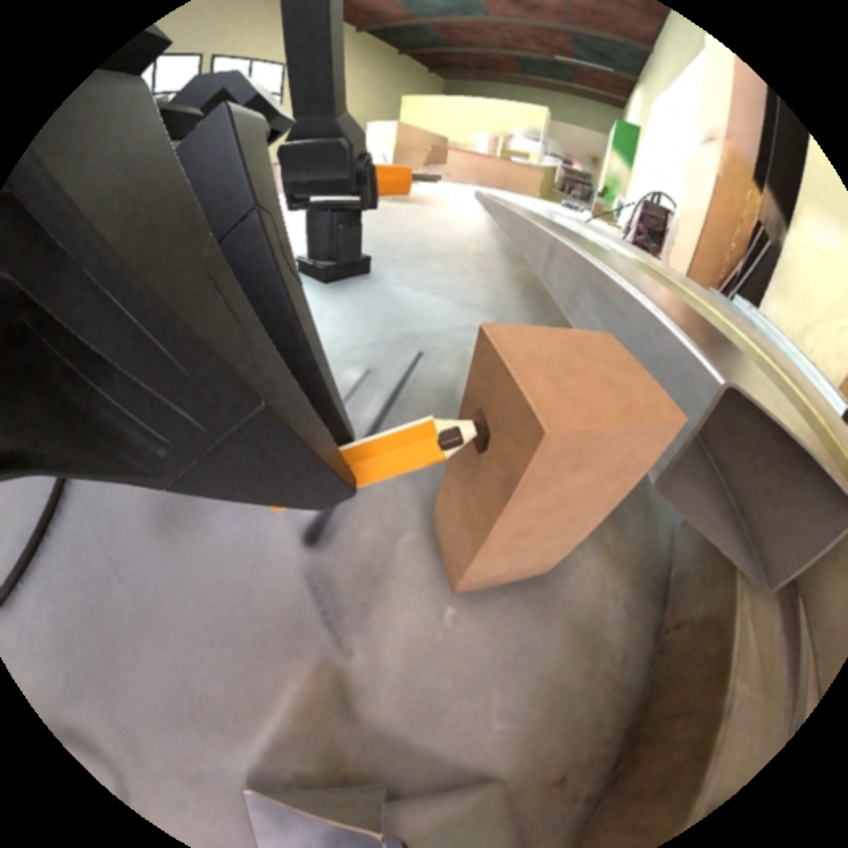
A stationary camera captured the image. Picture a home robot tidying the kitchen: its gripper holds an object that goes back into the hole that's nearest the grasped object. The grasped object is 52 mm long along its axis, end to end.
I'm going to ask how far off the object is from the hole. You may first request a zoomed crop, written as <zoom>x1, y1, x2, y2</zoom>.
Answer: <zoom>350, 280, 600, 530</zoom>
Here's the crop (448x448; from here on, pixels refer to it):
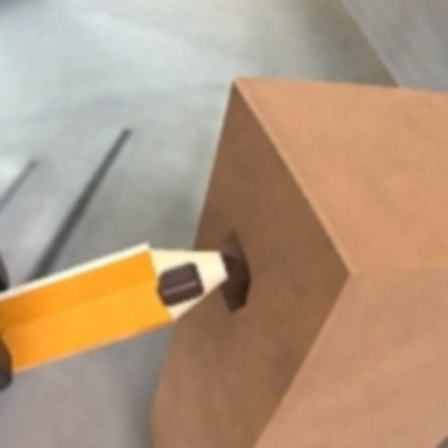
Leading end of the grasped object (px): (243, 258)
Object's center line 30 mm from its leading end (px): (7, 336)
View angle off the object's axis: 85°
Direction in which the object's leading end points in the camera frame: [0.94, -0.32, -0.09]
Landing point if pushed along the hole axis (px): (259, 256)
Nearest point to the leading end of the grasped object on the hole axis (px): (217, 273)
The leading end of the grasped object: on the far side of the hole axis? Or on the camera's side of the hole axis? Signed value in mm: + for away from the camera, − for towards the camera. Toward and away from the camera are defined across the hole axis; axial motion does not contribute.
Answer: -9.0
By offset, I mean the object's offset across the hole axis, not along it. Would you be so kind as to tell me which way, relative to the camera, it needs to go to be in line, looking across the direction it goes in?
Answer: Away from the camera
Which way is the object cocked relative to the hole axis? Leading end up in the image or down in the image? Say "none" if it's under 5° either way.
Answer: Up
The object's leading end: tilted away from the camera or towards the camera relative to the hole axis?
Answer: Towards
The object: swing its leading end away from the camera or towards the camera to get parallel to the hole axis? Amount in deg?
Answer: Away, 18°
